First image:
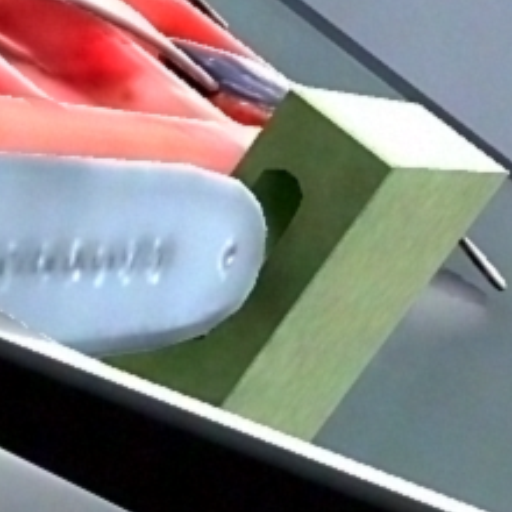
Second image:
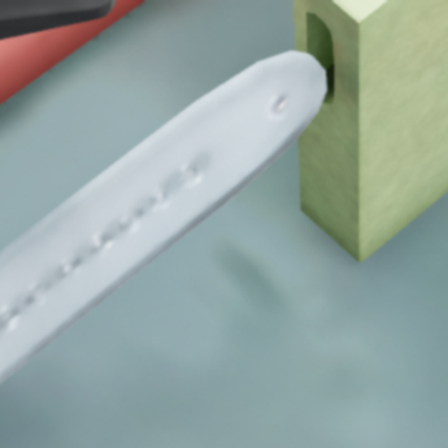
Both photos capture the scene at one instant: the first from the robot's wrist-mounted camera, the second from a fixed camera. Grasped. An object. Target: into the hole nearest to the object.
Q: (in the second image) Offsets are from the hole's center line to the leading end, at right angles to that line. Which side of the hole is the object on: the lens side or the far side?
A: the lens side

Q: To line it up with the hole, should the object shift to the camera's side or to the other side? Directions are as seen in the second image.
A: the other side

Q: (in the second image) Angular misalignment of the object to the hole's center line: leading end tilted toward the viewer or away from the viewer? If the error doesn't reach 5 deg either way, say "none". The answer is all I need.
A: none

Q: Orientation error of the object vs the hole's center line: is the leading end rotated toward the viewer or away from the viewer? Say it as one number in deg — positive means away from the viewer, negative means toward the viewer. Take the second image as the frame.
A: 1
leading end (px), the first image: (254, 255)
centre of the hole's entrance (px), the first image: (235, 256)
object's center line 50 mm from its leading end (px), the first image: (66, 260)
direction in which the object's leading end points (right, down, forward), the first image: [0.45, 0.02, 0.89]
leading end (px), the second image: (321, 68)
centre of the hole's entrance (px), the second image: (320, 60)
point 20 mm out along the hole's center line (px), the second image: (234, 127)
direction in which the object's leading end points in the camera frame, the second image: [0.73, -0.59, 0.35]
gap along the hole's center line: 2.2 mm
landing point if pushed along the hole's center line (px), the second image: (330, 61)
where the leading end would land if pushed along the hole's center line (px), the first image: (260, 255)
